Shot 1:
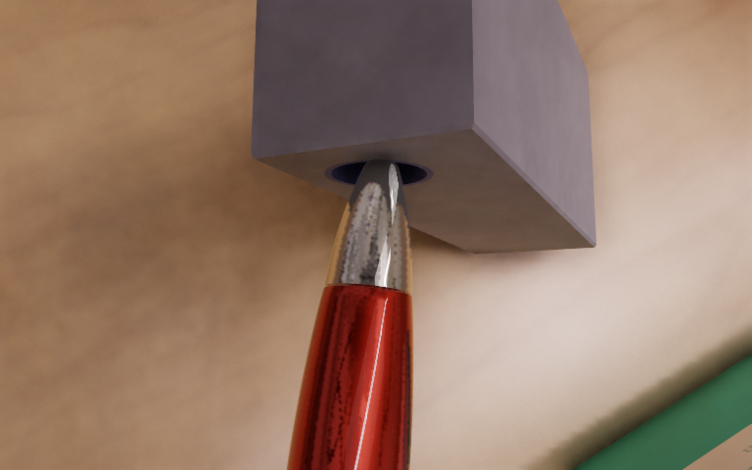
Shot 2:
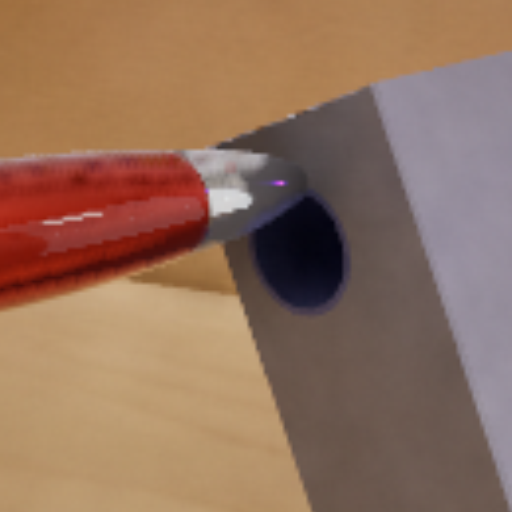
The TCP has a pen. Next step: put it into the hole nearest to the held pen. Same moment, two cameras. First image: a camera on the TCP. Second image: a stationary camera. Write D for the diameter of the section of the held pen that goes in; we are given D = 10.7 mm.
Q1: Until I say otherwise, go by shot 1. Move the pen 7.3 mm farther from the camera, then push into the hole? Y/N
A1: No. Swing the pen's back end 5° right and 2° farther from the camera, pivoting on its leading end. Then make that move, and slide it straight in.
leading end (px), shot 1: (382, 163)
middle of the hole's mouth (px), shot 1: (378, 174)
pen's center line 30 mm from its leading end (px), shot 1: (354, 428)
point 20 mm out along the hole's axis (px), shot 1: (377, 333)
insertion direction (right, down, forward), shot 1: [0.01, -0.99, 0.17]
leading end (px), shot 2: (297, 181)
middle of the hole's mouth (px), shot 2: (298, 249)
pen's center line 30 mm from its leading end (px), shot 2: (43, 228)
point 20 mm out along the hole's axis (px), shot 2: (151, 296)
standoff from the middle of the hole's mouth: 0.5 mm
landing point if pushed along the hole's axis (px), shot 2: (301, 180)
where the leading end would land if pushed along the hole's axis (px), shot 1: (382, 158)

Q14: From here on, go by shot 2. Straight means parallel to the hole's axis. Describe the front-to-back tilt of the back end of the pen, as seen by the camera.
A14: Leaning away from the camera
